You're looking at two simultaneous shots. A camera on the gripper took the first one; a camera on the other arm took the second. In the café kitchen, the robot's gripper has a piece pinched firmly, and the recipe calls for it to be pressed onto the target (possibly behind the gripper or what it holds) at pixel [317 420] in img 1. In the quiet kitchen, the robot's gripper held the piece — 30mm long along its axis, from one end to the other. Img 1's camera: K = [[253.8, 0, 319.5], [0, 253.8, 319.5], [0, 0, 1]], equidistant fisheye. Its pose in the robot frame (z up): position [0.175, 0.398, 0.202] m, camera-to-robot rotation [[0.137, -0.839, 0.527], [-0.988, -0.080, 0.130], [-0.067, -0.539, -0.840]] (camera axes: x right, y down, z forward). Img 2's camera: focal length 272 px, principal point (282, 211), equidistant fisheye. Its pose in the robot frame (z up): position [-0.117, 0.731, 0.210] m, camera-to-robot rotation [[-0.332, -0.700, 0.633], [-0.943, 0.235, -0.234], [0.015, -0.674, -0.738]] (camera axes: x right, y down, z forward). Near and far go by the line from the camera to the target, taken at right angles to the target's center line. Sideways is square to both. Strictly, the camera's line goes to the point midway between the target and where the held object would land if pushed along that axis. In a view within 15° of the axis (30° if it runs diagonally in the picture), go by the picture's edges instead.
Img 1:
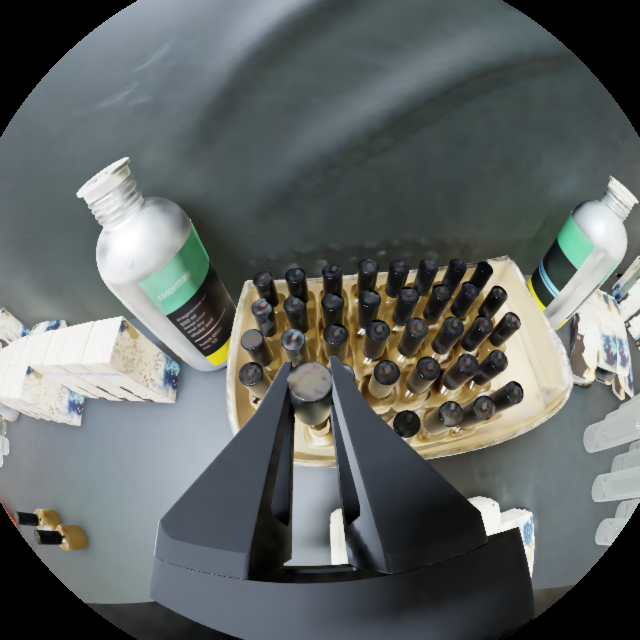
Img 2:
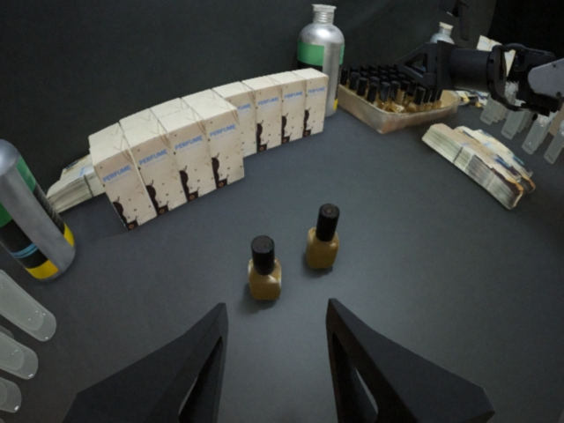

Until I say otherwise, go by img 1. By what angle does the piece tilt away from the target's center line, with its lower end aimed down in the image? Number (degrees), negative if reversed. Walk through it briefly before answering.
Lower end at (312, 408)
20 mm back along its center line: (311, 391)
If it were straight, that would be at (307, 396)
The difference has a component of 5.4 px up in the image
At about 2.61 px/mm, that's 5.4 / 2.61 = 2.1 mm
Its tail end leans asin(2.1 / 20) = 6° that way, so its lower end points down in the image
Answer: 6

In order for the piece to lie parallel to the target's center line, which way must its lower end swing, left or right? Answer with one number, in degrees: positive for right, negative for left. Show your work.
Lower end at (312, 408)
20 mm back along its center line: (311, 391)
If it were straight, that would be at (307, 396)
The difference has a component of 3.9 px right
At about 2.74 px/mm, that's 3.9 / 2.74 = 1.4 mm
Its tail end leans asin(1.4 / 20) = 4° that way, so its lower end points left
Answer: 4
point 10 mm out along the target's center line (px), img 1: (315, 417)
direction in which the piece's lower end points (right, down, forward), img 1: [0.00, 0.62, 0.78]
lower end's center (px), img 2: (405, 74)
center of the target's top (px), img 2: (401, 90)
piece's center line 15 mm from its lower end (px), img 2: (406, 65)
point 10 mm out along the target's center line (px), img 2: (402, 85)
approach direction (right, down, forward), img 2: [-0.02, 0.67, 0.74]
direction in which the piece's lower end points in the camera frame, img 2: [-0.03, 0.76, 0.65]
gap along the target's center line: 29.4 mm
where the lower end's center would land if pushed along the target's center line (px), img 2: (401, 90)
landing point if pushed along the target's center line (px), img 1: (317, 420)
